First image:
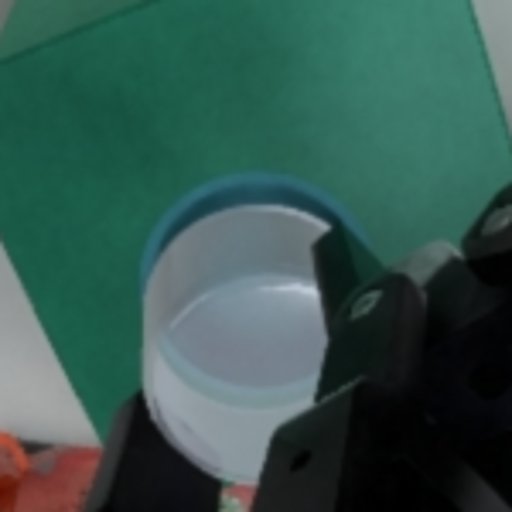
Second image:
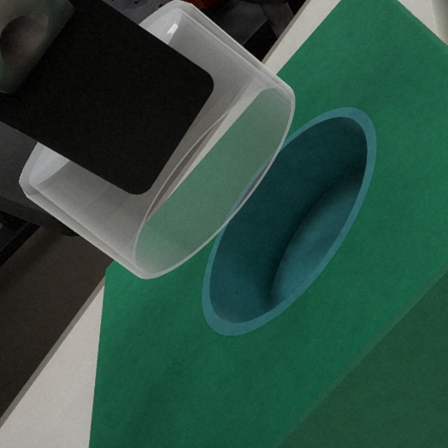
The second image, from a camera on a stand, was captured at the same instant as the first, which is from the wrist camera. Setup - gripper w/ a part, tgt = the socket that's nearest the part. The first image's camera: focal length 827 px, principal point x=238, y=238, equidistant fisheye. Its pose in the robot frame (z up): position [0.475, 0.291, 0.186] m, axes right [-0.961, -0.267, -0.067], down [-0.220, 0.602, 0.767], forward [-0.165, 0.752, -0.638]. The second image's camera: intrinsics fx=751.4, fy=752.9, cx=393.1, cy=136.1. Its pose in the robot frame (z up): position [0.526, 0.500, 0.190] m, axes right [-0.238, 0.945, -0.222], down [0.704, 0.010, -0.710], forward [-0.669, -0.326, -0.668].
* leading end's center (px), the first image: x=259, y=315
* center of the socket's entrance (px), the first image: x=259, y=290
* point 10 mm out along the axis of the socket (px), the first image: x=258, y=310
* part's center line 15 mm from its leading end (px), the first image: x=265, y=353
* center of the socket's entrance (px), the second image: x=284, y=214
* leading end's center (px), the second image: x=212, y=176
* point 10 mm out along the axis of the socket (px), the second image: x=245, y=189
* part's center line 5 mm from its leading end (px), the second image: x=192, y=161
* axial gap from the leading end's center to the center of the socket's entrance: 16.6 mm
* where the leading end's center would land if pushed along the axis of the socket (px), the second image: x=277, y=218
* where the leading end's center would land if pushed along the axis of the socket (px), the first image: x=259, y=282
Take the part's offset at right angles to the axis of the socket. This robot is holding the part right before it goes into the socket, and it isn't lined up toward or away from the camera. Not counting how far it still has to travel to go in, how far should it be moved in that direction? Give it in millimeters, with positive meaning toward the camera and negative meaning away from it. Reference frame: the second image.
+1.4 mm
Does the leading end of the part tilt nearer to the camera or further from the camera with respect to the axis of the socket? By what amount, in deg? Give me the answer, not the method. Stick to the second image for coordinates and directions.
nearer, 1°
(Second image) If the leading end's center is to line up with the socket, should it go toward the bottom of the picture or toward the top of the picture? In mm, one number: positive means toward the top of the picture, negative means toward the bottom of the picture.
1.4
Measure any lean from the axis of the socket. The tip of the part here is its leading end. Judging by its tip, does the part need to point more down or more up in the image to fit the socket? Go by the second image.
up
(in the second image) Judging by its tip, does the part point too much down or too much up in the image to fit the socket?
down
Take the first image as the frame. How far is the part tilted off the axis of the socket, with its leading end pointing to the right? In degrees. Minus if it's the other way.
-4
